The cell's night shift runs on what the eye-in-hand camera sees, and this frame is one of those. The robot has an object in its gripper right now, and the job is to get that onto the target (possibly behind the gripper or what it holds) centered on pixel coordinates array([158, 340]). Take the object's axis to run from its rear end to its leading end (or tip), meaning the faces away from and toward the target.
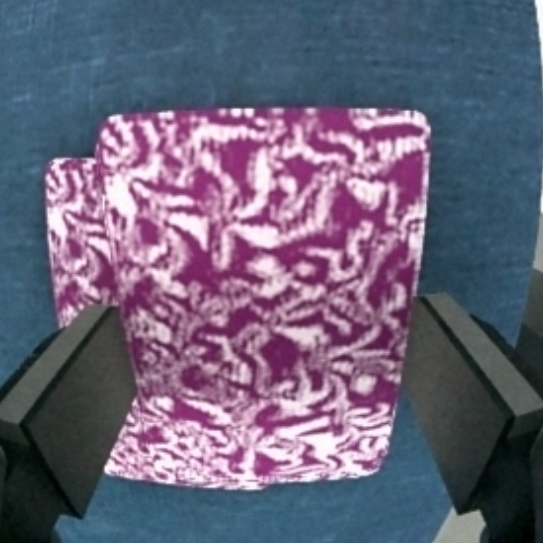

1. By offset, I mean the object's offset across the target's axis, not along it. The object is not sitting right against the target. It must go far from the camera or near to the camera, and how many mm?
Far from the camera, by 16 mm.
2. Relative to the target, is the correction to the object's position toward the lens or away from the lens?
Away from the lens
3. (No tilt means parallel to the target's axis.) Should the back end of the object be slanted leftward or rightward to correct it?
It should be slanted leftward.
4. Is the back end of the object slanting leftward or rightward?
It slants rightward.
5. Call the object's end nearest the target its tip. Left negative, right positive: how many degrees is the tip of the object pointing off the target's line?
-2°
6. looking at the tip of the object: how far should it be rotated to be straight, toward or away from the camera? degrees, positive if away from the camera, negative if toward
+5°
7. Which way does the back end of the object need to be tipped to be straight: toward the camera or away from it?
The back end needs to be tipped toward the camera.
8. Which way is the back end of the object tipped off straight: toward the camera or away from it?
The back end is tipped away from the camera.
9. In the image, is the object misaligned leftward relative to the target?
No
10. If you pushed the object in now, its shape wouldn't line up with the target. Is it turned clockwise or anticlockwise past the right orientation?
It's turned anticlockwise past it.
